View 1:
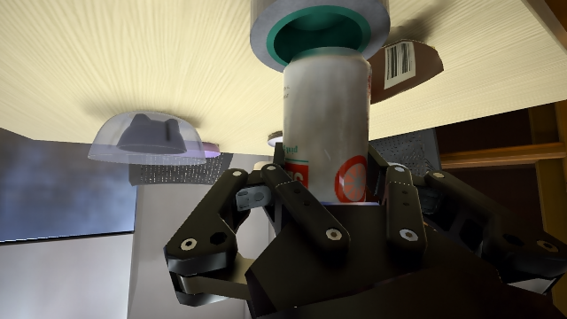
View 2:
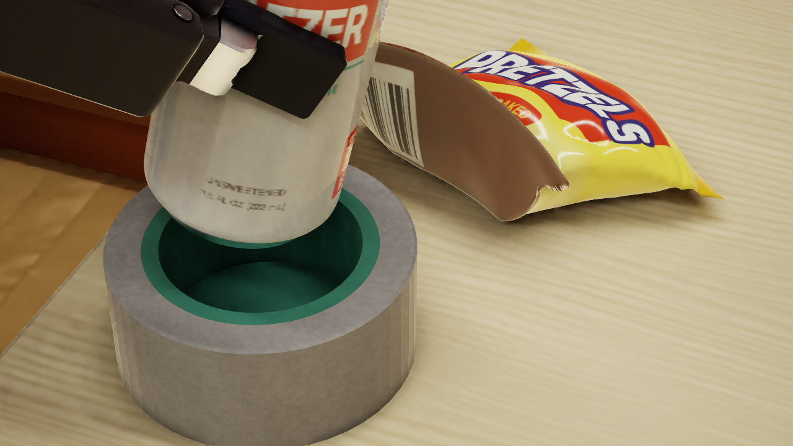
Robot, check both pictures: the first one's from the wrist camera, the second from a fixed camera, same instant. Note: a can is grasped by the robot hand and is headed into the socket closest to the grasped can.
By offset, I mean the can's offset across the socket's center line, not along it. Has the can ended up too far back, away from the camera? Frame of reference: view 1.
No
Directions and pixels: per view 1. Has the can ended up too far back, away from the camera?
No
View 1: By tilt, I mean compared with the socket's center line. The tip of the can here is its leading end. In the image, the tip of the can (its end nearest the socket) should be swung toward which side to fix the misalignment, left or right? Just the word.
left
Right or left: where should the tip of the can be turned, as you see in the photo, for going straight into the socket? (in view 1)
left
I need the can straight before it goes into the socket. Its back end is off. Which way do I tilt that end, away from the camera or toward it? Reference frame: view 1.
Toward the camera.
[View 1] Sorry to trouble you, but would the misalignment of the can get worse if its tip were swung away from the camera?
No
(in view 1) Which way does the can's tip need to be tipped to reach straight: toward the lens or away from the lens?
Away from the lens, by 12.2°.
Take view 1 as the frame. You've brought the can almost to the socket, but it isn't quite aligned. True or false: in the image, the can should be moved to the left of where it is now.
True
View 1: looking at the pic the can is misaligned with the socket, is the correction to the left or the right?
to the left
